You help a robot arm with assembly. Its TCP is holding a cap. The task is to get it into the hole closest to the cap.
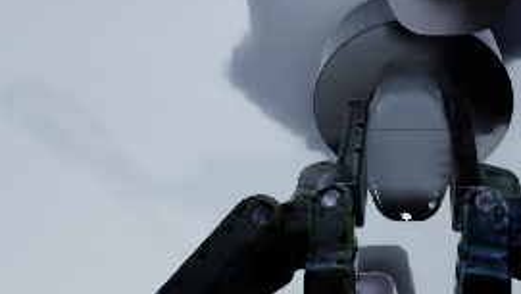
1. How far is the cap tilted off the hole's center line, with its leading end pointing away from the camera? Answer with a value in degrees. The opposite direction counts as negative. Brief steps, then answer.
If it were straight, the cap would be seen about 37° from end-on
It's seen about 21° from end-on
Its tail end leans 37 - 21 = 16° towards the camera, so its leading end points away from the camera
Final answer: 16
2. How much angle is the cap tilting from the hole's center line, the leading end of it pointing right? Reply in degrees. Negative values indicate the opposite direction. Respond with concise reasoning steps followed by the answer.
Leading end at [407, 134]
20 mm back along its center line: [407, 156]
If it were straight, that would be at [408, 171]
The difference has a component of 0.2 px left
At about 3.03 px/mm, that's 0.2 / 3.03 = 0.1 mm
Its tail end leans asin(0.1 / 20) = 0° that way
Final answer: 0
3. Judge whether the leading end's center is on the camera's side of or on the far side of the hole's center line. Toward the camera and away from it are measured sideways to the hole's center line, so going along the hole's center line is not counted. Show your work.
Leading end at [407, 134], hole at [412, 111]
Gap along the axis ≈ 9.7 mm
Pushed straight in, it lands at [406, 119]
Its miss has a component of 7.9 px away from the camera
Scale that way ≈ 2.15 px/mm
Offset = 7.9 / 2.15 = 3.7 mm
Final answer: Far side
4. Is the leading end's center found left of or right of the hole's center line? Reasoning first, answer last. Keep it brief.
Leading end at [407, 134], hole at [412, 111]
Gap along the axis ≈ 9.7 mm
Pushed straight in, it lands at [406, 119]
Its miss has a component of 5.9 px left
Scale that way ≈ 2.61 px/mm
Offset = 5.9 / 2.61 = 2.3 mm
Final answer: Left
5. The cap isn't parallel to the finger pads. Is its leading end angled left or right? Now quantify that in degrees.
Left, 1°
